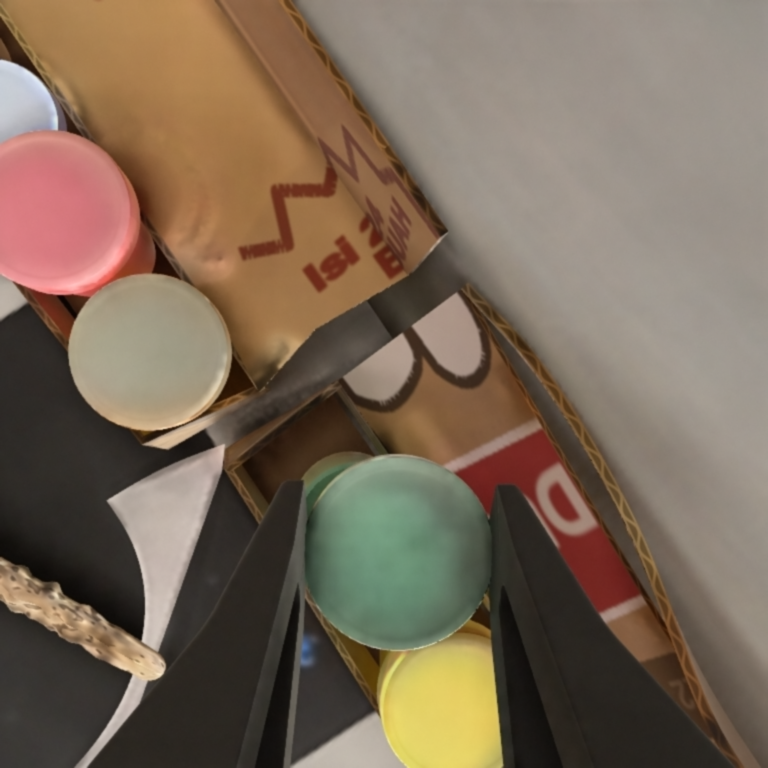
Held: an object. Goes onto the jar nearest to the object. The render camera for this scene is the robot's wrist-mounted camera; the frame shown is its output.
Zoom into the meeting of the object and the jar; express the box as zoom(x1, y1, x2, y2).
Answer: zoom(190, 390, 520, 720)
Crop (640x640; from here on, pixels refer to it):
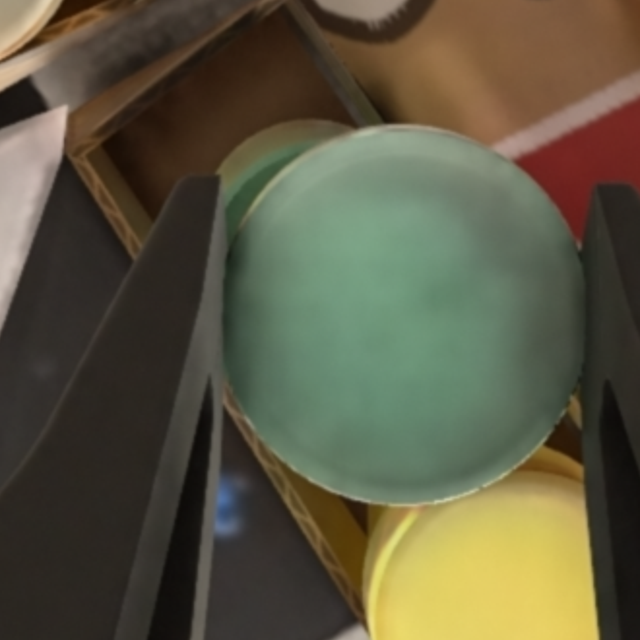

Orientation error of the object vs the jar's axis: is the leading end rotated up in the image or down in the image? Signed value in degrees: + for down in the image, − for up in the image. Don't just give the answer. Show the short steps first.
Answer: Leading end at (400, 300)
10 mm back along its center line: (405, 319)
If it were straight, that would be at (414, 323)
The difference has a component of 4.1 px up in the image
At about 12.48 px/mm, that's 4.1 / 12.48 = 0.3 mm
Its tail end leans asin(0.3 / 10) = 2° that way, so its leading end points down in the image
Final answer: 2

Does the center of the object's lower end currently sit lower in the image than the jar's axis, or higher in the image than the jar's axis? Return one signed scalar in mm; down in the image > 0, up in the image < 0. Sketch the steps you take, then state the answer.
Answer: Leading end at (400, 300), jar at (324, 262)
Gap along the axis ≈ 25.9 mm
Pushed straight on, it lands at (370, 255)
Its miss has a component of 6.9 px up in the image
Scale that way ≈ 9.73 px/mm
Offset = 6.9 / 9.73 = 0.7 mm
Final answer: -0.7
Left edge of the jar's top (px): (200, 264)
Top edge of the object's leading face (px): (399, 123)
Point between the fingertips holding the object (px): (405, 220)
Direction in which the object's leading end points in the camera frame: [-0.03, 0.05, 1.00]
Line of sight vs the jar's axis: 10 degrees
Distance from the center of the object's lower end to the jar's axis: 4.9 mm
